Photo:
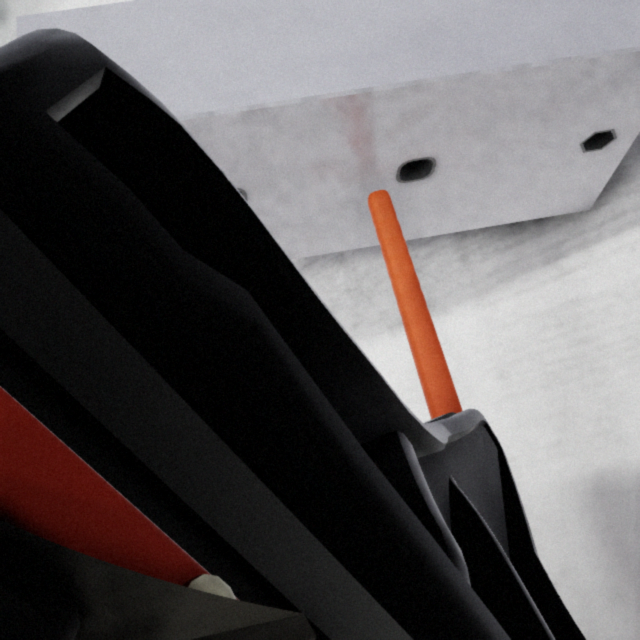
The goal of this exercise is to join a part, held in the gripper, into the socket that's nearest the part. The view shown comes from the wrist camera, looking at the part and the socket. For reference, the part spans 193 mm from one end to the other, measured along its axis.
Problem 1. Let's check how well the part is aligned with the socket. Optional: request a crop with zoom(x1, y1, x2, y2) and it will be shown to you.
zoom(270, 130, 470, 330)
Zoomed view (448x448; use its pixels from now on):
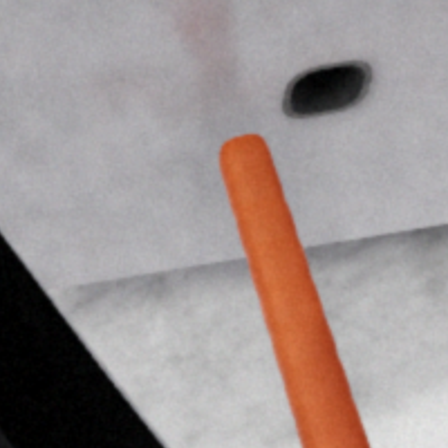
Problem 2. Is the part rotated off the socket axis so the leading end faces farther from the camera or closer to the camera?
Closer
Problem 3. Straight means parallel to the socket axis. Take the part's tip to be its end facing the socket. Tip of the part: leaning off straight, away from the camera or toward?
Toward
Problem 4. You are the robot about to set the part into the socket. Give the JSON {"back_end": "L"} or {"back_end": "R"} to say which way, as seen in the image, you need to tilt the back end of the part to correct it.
{"back_end": "L"}
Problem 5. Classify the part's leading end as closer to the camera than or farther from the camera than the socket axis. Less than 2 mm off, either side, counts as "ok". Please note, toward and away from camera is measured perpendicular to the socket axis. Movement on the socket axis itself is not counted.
Closer
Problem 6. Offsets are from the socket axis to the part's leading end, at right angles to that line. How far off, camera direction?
2.4 mm too close to the camera.
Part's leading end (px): (239, 143)
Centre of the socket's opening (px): (327, 90)
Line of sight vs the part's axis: 65°
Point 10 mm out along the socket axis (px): (351, 178)
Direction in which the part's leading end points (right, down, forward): [-0.25, -0.92, 0.29]
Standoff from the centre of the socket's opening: 4.4 mm
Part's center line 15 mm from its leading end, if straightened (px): (274, 281)
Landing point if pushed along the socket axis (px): (229, 104)
